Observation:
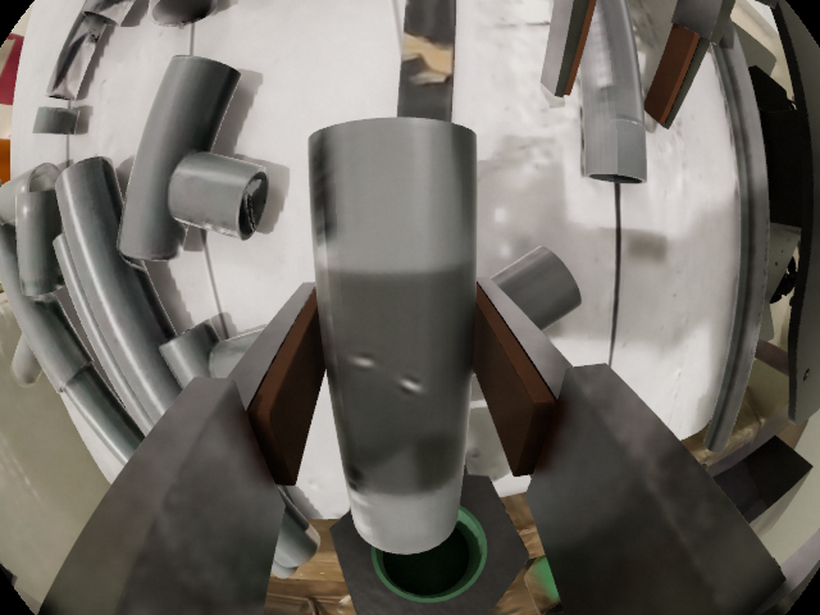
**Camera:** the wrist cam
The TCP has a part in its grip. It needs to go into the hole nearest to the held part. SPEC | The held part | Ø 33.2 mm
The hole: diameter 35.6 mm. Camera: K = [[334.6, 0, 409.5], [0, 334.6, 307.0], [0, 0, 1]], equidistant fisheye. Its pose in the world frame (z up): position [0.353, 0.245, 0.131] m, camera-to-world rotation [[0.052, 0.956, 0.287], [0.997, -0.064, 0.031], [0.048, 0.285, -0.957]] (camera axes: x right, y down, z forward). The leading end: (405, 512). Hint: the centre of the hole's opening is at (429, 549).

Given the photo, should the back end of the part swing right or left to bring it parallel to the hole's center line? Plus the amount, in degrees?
1° right
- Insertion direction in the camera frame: [0.01, 0.73, 0.68]

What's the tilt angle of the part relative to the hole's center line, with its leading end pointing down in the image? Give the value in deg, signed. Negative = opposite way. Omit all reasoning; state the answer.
25

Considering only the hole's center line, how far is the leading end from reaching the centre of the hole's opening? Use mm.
Unclear when looking along the axis: about 8 to 21 mm. A look from the side would settle it.

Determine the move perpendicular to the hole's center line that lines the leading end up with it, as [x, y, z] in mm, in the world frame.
[5.4, 7.1, 10.7]

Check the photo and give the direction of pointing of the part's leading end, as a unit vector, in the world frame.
[1.00, -0.03, -0.03]
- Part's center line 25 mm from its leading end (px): (402, 458)
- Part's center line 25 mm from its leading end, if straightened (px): (403, 492)
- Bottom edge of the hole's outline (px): (430, 598)
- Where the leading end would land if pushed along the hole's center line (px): (405, 518)

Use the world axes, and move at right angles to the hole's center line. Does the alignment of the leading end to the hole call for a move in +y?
Yes
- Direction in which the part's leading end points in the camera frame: [0.02, 0.95, 0.31]

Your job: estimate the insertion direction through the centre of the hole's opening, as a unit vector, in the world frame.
[0.90, -0.02, -0.44]

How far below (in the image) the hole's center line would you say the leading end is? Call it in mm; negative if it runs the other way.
-11.4
